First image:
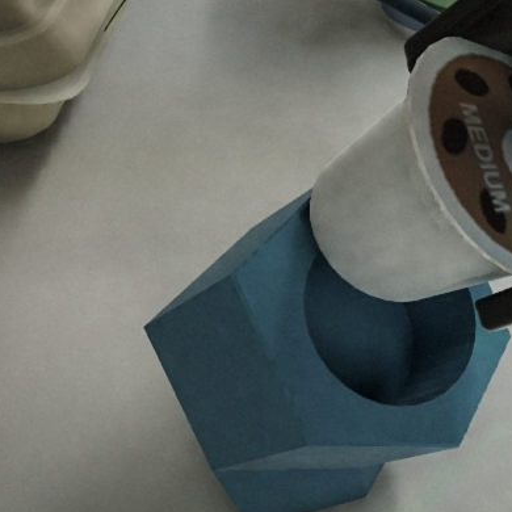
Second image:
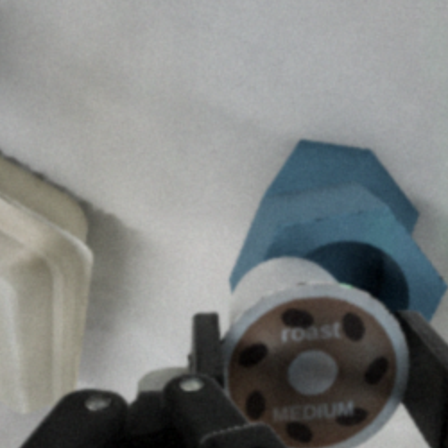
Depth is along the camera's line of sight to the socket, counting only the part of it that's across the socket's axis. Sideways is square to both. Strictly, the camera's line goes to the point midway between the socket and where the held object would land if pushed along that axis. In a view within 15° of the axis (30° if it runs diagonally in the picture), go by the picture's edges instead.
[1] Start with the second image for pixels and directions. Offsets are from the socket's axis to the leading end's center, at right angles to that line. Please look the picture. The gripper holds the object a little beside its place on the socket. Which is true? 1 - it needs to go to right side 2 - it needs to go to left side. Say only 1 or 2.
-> 1
